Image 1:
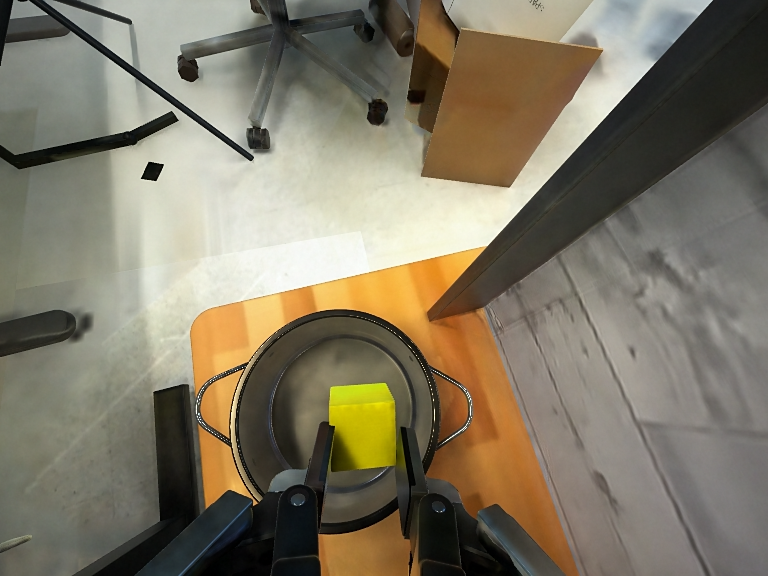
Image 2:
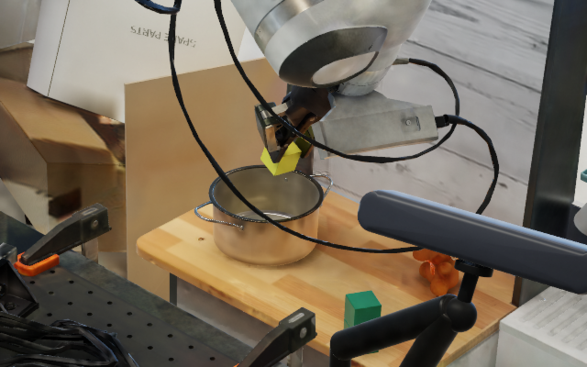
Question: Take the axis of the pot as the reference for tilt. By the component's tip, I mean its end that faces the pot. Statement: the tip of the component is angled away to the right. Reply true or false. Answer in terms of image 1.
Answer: false
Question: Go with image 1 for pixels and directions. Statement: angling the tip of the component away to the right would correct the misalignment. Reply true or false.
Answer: true
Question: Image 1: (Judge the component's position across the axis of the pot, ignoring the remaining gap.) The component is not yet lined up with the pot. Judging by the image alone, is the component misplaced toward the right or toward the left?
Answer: Toward the right
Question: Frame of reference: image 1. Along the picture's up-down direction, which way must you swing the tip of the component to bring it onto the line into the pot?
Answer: Downward
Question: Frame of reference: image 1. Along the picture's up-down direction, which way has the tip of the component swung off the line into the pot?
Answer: Upward
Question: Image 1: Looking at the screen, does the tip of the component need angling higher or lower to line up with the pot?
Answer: Lower
